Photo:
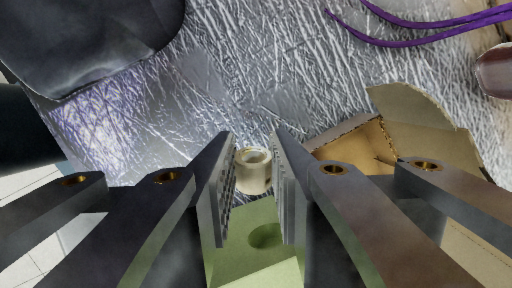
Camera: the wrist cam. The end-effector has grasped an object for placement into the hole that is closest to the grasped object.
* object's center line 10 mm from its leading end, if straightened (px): (248, 164)
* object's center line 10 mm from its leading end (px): (253, 166)
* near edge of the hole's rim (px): (271, 247)
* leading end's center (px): (253, 182)
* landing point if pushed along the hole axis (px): (269, 239)
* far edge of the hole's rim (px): (264, 224)
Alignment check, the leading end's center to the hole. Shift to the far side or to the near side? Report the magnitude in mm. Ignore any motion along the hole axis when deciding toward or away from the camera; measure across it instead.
far side, 4.9 mm
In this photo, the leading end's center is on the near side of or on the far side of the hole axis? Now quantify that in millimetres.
near side, 4.9 mm
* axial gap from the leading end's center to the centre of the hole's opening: 32.3 mm
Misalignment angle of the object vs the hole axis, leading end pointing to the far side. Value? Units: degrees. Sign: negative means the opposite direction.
22
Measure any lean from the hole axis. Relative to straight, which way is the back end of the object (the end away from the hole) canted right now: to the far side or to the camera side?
Camera side
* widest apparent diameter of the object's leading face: 38 px
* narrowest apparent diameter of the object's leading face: 24 px
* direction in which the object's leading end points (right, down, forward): [0.02, 0.87, 0.49]
